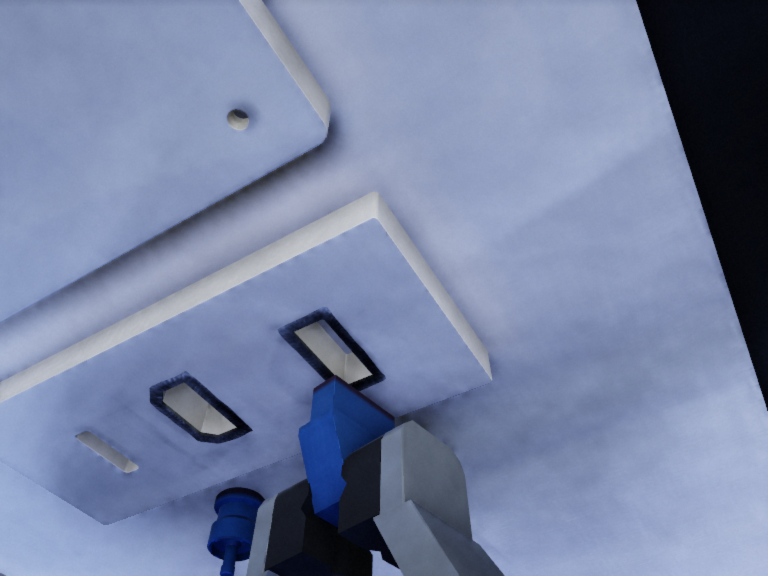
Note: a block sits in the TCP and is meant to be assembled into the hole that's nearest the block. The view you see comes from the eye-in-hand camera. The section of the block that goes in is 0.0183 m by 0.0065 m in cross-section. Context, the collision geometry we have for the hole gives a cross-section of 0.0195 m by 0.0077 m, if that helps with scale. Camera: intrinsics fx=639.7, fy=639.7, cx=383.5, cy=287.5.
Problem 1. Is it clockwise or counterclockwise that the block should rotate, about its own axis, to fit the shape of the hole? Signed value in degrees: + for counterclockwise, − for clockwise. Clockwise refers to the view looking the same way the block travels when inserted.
-11

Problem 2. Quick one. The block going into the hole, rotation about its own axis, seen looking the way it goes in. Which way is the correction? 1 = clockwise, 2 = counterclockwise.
1

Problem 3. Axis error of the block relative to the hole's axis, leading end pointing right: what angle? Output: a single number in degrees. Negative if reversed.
-1

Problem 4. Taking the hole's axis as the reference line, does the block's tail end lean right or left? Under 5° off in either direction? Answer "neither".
neither

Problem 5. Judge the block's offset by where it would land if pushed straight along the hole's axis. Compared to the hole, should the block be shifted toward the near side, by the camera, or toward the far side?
Toward the near side, 10.1 mm.

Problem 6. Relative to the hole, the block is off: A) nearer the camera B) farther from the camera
B

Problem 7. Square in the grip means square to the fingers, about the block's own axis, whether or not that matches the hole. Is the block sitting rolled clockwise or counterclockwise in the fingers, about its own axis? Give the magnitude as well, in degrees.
0°

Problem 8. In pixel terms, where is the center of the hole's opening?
(334, 355)

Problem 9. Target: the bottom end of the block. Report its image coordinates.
(354, 403)

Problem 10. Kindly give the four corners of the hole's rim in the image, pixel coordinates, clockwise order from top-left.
(291, 332), (323, 318), (374, 376), (344, 388)

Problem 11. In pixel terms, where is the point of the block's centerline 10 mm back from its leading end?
(353, 441)

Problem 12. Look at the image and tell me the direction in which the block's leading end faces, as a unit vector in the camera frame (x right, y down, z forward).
[-0.01, -0.63, 0.78]

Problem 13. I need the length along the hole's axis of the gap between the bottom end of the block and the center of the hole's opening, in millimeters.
4.0 mm

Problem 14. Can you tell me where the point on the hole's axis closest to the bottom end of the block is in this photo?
(333, 369)

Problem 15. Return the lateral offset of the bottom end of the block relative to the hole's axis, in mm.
11.3 mm
